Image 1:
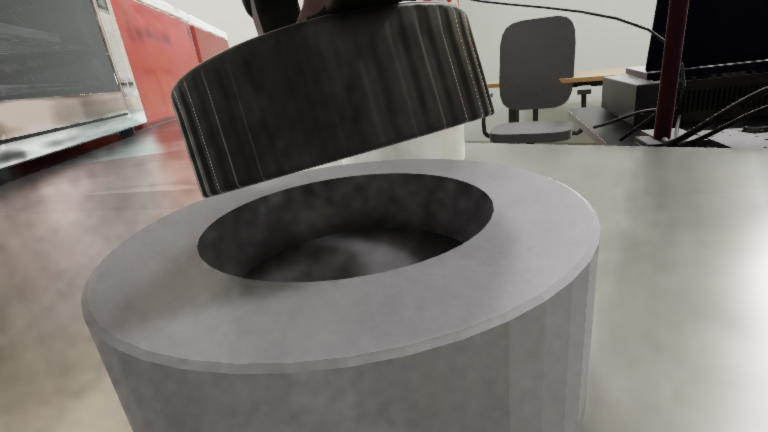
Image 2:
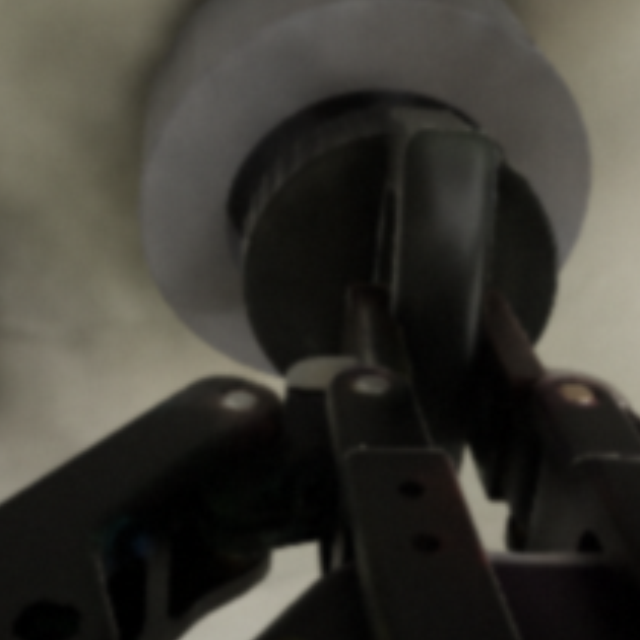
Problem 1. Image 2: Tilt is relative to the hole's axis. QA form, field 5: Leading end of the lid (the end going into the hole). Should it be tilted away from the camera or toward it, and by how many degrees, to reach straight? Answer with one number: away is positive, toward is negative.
-14°

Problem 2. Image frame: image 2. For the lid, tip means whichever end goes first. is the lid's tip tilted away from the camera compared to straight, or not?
yes

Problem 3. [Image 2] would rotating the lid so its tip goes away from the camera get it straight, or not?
no

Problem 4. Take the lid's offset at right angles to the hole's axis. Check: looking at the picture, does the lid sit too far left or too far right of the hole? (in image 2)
Too far right
